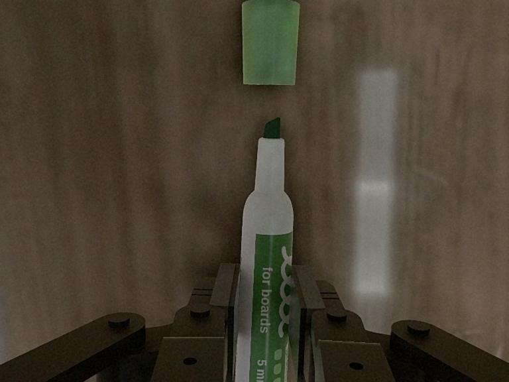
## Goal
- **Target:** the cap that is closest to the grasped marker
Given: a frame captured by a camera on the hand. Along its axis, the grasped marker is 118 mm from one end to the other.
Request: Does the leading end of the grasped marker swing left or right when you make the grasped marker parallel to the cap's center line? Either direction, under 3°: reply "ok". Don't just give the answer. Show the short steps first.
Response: Leading end at (275, 116)
50 mm back along its center line: (268, 272)
If it were straight, that would be at (271, 270)
The difference has a component of 3.1 px left
At about 3.06 px/mm, that's 3.1 / 3.06 = 1.0 mm
Its rear end leans asin(1.0 / 50) = 1° that way, so its leading end points right
Answer: ok
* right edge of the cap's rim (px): (284, 84)
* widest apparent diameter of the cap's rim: 31 px
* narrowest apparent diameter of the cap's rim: 0 px
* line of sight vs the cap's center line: 90°
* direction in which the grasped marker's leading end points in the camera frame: [0.04, -0.98, -0.18]
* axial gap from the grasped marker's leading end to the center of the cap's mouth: 9.6 mm
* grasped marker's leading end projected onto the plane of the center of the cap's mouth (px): (276, 84)
